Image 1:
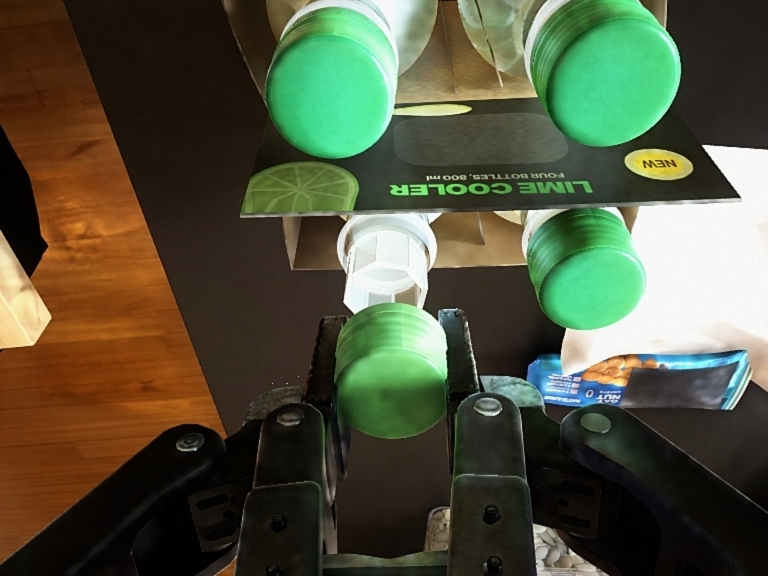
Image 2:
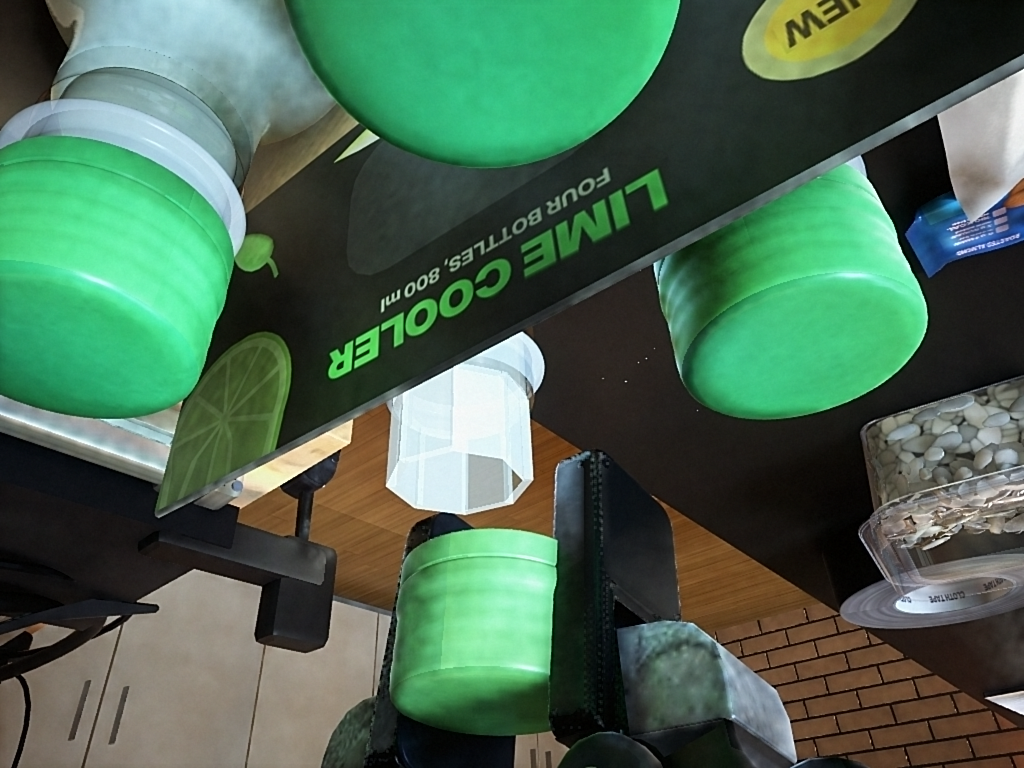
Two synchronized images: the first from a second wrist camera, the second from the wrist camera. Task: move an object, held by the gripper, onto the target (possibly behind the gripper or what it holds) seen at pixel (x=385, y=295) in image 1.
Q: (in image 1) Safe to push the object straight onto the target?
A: Not yet. Tilt the object's tail end 6.4° farther from the camera, pivoting on its leading end. Shift the object 2 mm left and 6 mm closer to the camera. Then push it straight on.
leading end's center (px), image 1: (392, 348)
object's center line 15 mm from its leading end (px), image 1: (391, 390)
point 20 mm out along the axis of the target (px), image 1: (383, 352)
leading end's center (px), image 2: (497, 575)
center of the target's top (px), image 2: (459, 482)
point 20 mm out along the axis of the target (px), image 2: (458, 624)
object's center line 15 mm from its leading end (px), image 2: (492, 688)
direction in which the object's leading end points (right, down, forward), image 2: [0.02, -0.75, 0.66]
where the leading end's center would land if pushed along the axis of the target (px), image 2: (495, 494)
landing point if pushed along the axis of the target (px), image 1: (392, 315)
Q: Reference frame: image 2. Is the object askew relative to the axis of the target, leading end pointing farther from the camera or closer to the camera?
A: farther
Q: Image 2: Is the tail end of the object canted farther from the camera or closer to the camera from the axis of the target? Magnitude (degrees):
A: closer, 5.4°
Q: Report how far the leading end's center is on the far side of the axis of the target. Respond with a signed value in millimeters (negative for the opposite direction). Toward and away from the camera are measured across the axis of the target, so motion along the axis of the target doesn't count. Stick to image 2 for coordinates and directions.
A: 4
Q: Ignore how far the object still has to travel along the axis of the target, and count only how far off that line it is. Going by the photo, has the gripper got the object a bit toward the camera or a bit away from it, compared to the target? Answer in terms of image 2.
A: A bit away from the camera, 4 mm.
